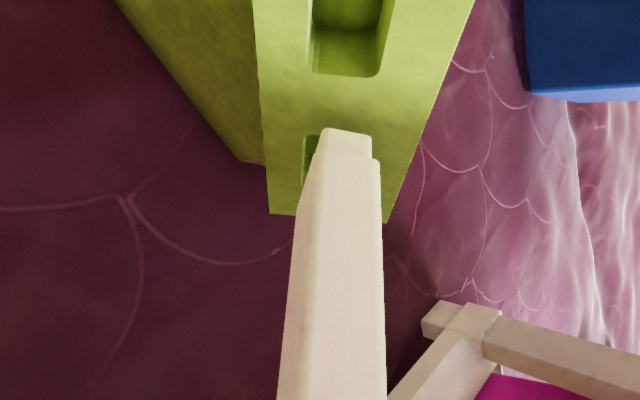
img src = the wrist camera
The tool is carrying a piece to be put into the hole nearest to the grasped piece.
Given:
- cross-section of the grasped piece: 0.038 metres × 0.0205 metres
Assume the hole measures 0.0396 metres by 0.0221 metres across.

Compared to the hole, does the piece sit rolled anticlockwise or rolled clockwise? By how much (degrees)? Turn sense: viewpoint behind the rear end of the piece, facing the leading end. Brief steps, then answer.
Across its leading end, its midline runs from (312, 160) to (358, 168)
Matched to the hole, that would run from (312, 162) to (359, 166)
So it's rolled about 8° clockwise
So: Clockwise, 8°
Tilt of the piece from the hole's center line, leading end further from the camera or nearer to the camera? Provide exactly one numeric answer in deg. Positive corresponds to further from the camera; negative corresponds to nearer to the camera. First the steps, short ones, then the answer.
If it were straight, the piece would be seen about 52° from end-on
It's seen about 51° from end-on
Its rear end leans 52 - 51 = 1° nearer to the camera, so its leading end points further from the camera
So: 1
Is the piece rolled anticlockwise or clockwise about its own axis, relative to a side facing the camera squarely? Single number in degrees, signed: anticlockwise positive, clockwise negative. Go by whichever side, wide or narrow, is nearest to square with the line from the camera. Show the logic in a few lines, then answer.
Across its leading end, its midline runs from (312, 160) to (358, 168)
Square to the camera, that would run from (312, 163) to (359, 165)
So it's rolled about 12° clockwise
So: -12
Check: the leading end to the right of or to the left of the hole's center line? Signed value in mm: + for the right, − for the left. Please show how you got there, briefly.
Leading end at (335, 164), hole at (329, 169)
Gap along the axis ≈ 12.3 mm
Pushed straight in, it lands at (337, 137)
Its miss has a component of 6.1 px to the right
Scale that way ≈ 2.62 px/mm
Offset = 6.1 / 2.62 = 2.3 mm
So: 2.3
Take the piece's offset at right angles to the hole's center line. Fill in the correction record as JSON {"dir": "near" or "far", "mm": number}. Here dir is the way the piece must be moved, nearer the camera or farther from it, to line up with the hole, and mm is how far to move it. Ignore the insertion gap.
{"dir": "far", "mm": 19.3}
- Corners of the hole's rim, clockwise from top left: (303, 133), (364, 139), (350, 198), (300, 194)
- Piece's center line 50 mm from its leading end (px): (329, 303)
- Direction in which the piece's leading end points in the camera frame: [0.06, -0.83, 0.56]
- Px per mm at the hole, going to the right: 2.5
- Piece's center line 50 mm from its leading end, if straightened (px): (328, 305)
